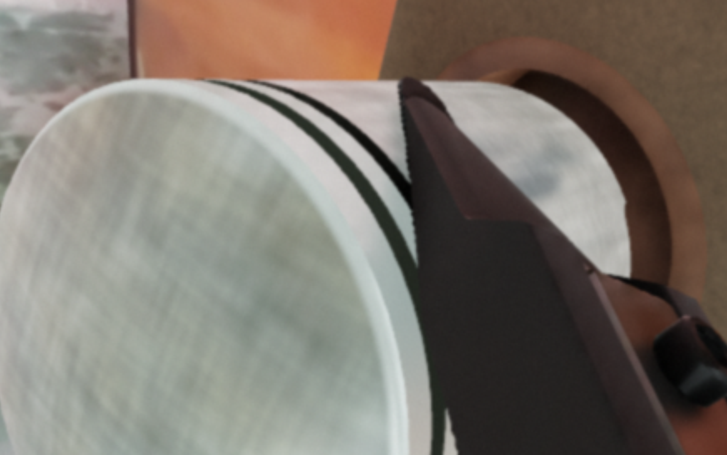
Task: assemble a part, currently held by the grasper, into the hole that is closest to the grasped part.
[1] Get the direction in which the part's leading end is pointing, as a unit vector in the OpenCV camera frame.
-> [0.53, -0.10, 0.84]
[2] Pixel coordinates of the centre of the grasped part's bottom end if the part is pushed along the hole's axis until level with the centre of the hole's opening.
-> (529, 221)
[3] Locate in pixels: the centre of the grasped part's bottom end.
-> (469, 245)
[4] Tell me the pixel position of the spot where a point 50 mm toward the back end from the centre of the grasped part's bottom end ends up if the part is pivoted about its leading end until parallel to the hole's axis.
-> (210, 349)
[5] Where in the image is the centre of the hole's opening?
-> (528, 221)
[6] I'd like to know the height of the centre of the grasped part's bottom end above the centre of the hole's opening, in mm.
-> 17 mm
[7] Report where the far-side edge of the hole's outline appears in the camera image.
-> (436, 258)
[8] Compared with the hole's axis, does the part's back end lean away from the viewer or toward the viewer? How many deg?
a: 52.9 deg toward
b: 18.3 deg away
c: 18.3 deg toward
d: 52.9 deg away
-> c
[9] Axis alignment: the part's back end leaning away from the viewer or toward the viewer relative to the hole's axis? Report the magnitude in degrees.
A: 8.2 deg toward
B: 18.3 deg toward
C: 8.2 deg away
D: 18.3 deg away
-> B
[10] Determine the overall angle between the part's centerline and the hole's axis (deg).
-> 18.3 deg
